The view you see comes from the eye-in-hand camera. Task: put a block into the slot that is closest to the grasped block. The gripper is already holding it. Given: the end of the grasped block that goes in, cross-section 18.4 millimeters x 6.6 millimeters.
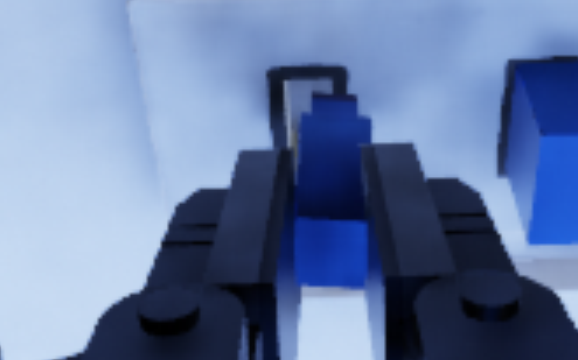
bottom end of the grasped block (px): (329, 149)
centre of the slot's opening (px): (310, 128)
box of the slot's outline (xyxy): [282, 78, 336, 175]
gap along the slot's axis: 0.0071 m
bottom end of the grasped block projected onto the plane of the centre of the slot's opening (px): (329, 118)
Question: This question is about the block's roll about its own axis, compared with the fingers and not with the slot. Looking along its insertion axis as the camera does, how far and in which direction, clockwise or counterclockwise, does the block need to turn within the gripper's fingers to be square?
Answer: It needs to turn 6° counterclockwise in the fingers.
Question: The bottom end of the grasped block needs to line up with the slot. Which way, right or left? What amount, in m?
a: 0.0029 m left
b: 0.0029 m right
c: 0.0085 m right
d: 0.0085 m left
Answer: a
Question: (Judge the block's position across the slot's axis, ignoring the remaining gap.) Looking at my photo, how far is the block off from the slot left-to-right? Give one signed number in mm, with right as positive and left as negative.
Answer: +2.9 mm
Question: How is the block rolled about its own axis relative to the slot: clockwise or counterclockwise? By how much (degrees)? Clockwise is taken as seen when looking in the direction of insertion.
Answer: clockwise, 6°
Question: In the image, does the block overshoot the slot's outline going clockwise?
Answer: Yes.
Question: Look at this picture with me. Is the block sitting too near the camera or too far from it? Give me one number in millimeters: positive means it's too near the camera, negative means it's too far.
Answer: +2.0 mm
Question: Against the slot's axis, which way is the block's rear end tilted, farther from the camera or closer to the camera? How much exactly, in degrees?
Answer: closer, 13°
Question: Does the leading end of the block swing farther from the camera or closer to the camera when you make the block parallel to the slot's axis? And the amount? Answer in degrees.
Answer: closer, 13°
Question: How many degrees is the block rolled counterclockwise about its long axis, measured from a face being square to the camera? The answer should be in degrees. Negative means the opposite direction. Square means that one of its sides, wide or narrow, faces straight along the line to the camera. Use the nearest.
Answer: -5
